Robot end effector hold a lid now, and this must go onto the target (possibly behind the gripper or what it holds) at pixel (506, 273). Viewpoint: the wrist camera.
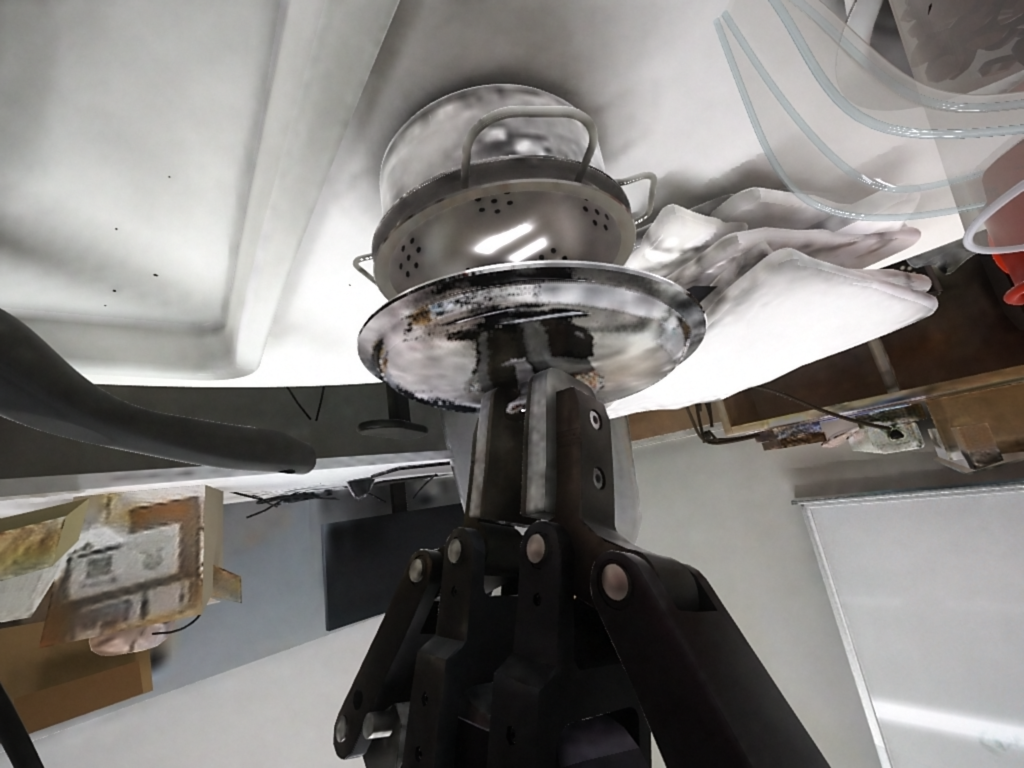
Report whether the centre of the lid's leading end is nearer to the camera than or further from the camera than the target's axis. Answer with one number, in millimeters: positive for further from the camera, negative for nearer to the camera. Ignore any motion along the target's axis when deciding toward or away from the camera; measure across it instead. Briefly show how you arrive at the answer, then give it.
Leading end at (529, 357), target at (506, 273)
Gap along the axis ≈ 44.9 mm
Pushed straight on, it lands at (506, 227)
Its miss has a component of 44.9 px nearer to the camera
Scale that way ≈ 1.51 px/mm
Offset = 44.9 / 1.51 = 29.7 mm
Final answer: -29.7
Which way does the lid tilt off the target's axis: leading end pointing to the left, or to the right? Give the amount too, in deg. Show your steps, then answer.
Leading end at (529, 357)
10 mm back along its center line: (532, 389)
If it were straight, that would be at (535, 389)
The difference has a component of 3.6 px to the left
At about 3.43 px/mm, that's 3.6 / 3.43 = 1.0 mm
Its back end leans asin(1.0 / 10) = 6° that way, so its leading end points to the right
Final answer: Right, 6°
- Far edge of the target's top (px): (516, 321)
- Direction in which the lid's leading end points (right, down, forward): [-0.05, -0.95, 0.32]
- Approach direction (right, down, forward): [-0.16, -0.96, 0.24]
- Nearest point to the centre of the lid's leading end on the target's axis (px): (526, 382)
